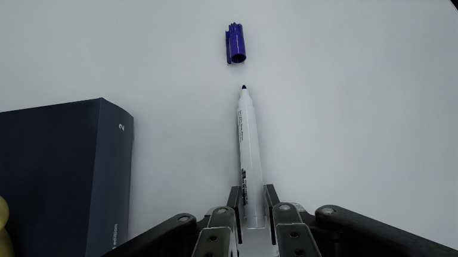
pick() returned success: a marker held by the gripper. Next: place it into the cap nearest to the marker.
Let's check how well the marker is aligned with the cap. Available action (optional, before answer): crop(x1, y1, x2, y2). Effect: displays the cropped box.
crop(190, 40, 290, 140)
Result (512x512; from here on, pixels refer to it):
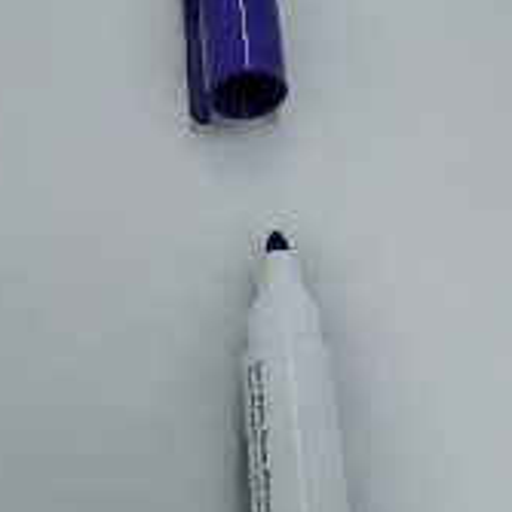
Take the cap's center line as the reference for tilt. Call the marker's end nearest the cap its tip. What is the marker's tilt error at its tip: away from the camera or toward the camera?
The tip is off by 11.8° away from the camera.
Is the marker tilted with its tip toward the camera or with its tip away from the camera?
It's tilted 11.8° with its tip away from the camera.
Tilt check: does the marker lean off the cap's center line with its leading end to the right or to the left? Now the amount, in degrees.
right, 0.8°
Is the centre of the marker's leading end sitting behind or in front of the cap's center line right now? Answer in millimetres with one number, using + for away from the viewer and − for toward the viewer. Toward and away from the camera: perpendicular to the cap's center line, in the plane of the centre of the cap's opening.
3.3
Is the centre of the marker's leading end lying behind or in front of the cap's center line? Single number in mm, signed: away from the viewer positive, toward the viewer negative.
3.3
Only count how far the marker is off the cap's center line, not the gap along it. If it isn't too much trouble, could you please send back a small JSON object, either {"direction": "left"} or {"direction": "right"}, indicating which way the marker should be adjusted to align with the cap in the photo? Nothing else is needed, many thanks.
{"direction": "left"}
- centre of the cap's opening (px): (247, 95)
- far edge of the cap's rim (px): (249, 116)
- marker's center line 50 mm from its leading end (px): (296, 468)
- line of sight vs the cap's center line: 53.2°
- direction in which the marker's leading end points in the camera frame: [-0.03, -0.87, 0.49]
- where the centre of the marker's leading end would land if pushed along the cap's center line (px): (262, 104)
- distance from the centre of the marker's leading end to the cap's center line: 4.3 mm
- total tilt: 11.8°
